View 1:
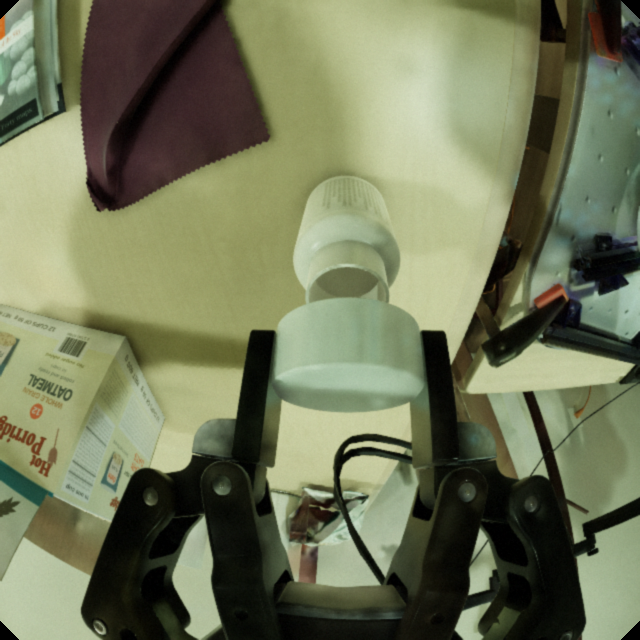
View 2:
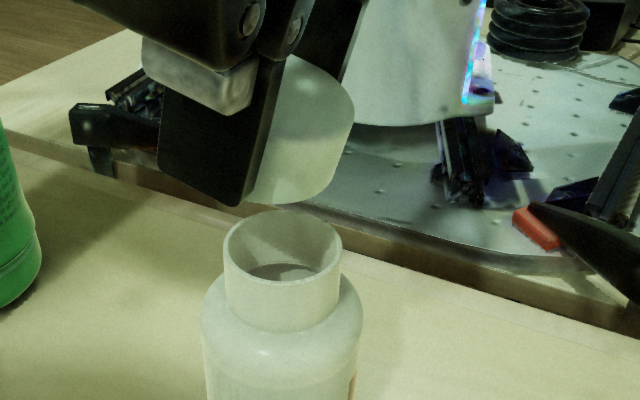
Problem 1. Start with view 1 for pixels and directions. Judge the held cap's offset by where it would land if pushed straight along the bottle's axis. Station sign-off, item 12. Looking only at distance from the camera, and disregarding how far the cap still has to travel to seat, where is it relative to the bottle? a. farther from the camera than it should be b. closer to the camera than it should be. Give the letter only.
b

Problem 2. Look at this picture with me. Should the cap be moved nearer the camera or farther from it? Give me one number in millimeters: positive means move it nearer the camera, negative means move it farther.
-8.8 mm

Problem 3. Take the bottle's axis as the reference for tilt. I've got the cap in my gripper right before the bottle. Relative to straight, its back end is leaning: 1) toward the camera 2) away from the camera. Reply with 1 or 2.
2

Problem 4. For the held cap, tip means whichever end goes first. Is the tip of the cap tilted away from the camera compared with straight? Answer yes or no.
no

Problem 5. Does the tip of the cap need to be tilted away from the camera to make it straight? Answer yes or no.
yes
